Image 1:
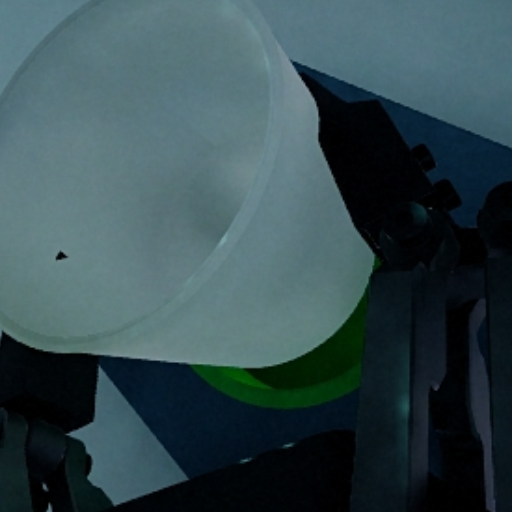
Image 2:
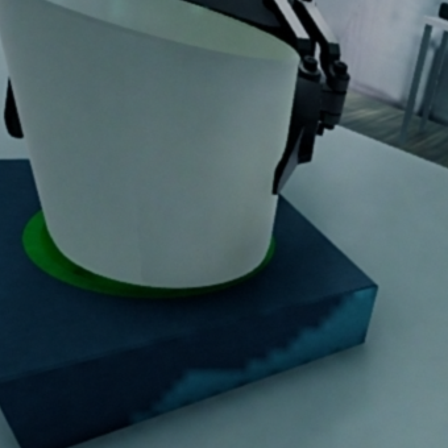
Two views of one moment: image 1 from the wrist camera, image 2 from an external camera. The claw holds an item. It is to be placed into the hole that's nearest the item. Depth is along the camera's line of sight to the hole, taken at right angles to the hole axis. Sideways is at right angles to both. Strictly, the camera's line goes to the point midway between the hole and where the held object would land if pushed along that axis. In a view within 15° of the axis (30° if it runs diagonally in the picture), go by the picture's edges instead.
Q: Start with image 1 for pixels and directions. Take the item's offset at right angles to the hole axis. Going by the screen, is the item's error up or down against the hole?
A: The error is up on the screen.
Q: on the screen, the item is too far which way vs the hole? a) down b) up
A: b
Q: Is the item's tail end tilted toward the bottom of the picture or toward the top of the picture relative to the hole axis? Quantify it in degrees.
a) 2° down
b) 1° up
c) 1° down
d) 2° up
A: a
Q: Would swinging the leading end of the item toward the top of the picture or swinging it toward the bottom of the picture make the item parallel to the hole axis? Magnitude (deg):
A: down, 2°
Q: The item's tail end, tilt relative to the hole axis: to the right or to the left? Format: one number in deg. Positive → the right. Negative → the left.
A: -2
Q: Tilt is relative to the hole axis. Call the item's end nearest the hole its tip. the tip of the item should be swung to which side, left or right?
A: left
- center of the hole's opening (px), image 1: [278, 254]
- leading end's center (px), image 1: [258, 242]
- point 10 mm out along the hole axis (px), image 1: [266, 244]
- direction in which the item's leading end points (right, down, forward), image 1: [0.51, 0.35, 0.79]
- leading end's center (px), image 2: [170, 236]
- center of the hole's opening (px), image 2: [163, 232]
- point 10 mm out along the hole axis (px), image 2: [160, 211]
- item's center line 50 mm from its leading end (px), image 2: [167, 107]
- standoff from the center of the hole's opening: 2.3 mm
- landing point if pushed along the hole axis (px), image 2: [171, 241]
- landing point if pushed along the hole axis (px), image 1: [260, 244]
